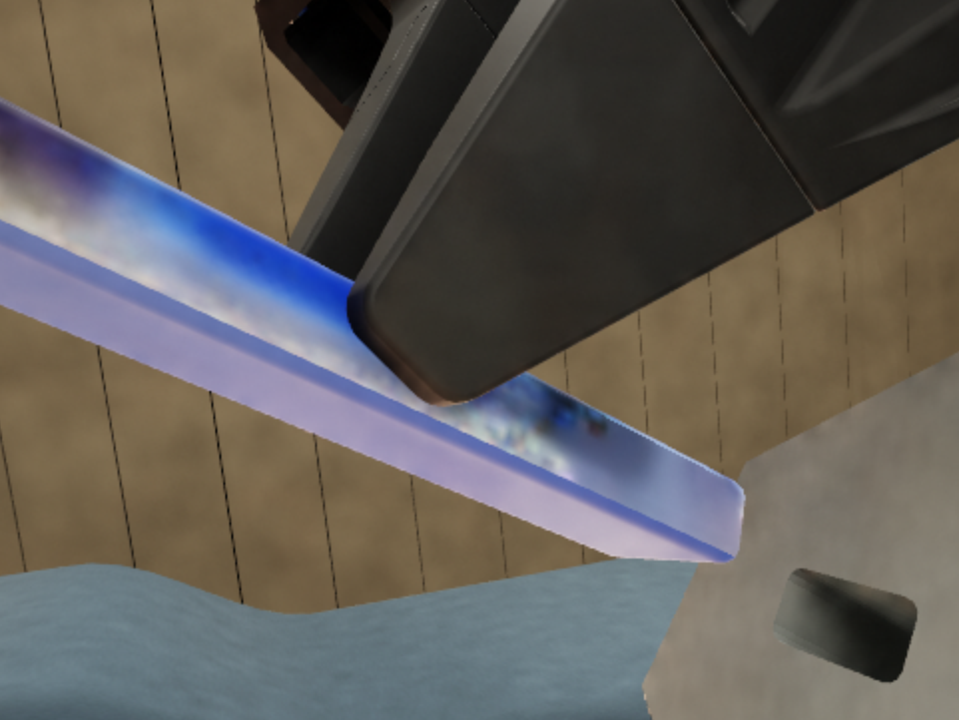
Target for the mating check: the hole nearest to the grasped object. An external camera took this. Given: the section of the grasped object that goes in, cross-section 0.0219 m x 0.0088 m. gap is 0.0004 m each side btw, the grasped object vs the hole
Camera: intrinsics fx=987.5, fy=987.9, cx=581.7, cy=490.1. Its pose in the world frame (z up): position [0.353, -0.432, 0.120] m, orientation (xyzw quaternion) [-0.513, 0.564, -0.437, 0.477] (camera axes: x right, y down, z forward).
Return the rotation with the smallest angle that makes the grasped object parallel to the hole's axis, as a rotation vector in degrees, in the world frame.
[3, 6, -6]
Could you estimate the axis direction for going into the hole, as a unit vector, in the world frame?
[0.36, -0.74, -0.57]
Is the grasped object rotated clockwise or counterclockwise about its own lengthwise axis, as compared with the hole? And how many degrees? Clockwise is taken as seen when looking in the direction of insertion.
11 degrees counterclockwise
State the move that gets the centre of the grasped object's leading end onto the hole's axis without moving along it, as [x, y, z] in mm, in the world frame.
[-3.0, -0.8, -0.8]
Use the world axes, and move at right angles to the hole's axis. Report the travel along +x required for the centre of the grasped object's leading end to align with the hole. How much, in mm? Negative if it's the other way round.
-3
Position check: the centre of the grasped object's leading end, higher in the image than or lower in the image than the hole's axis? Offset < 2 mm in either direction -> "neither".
neither
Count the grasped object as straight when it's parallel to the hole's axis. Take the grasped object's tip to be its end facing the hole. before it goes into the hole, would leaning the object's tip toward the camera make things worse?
no
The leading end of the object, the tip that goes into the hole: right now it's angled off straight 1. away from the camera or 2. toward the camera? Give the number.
1
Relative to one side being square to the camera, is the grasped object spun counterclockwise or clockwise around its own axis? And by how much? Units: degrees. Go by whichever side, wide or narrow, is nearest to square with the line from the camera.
16 degrees counterclockwise
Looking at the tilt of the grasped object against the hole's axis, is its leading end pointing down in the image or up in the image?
up
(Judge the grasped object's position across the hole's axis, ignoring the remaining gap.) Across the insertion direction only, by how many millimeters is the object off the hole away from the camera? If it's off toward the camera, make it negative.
+3 mm
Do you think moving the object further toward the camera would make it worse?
No
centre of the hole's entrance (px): (839, 620)
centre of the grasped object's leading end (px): (680, 525)
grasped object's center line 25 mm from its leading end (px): (491, 438)
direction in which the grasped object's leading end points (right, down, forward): [0.76, 0.34, 0.56]
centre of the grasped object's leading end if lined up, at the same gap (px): (692, 538)
